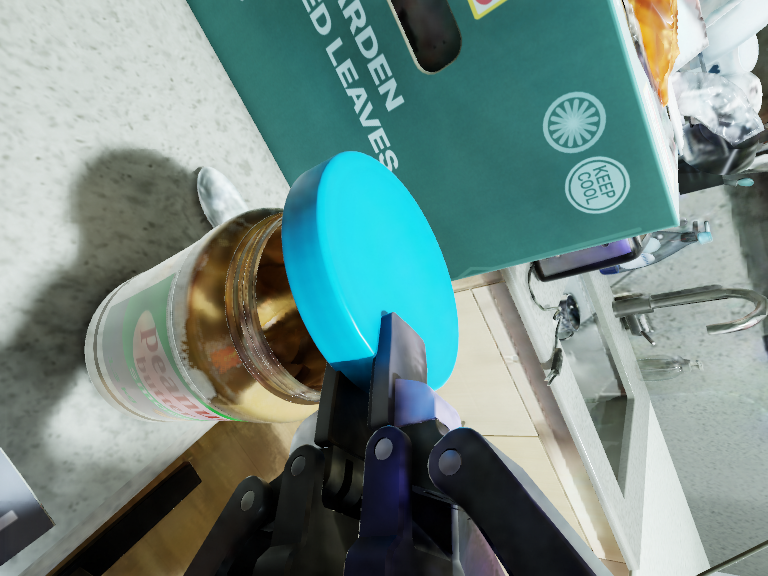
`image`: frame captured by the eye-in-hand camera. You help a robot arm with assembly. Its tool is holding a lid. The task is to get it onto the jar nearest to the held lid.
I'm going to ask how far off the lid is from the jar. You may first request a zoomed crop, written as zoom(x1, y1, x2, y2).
zoom(90, 120, 470, 500)
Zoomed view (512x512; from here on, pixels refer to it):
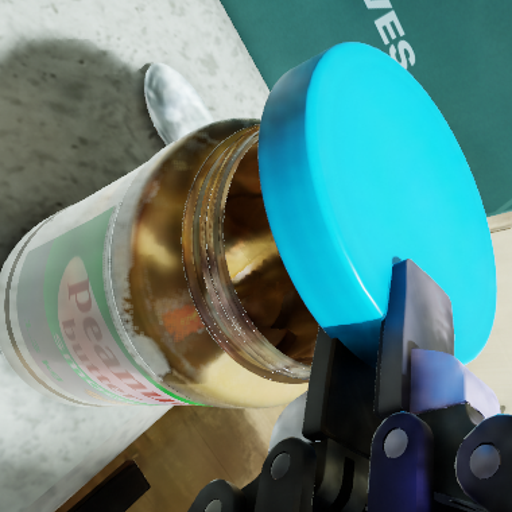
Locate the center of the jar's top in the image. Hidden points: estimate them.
(329, 240)
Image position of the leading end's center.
(376, 215)
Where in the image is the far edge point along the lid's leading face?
(439, 200)
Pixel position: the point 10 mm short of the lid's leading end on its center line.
(404, 203)
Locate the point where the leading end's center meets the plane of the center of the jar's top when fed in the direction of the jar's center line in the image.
(312, 233)
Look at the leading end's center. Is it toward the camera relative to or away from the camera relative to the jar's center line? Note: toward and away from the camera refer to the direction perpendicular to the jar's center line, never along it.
Toward
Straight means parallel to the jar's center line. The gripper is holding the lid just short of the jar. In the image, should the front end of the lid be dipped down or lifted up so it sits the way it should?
up
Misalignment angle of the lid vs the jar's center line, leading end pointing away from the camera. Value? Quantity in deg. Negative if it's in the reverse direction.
-11.4
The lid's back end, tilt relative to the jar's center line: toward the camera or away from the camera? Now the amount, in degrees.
11.4° away
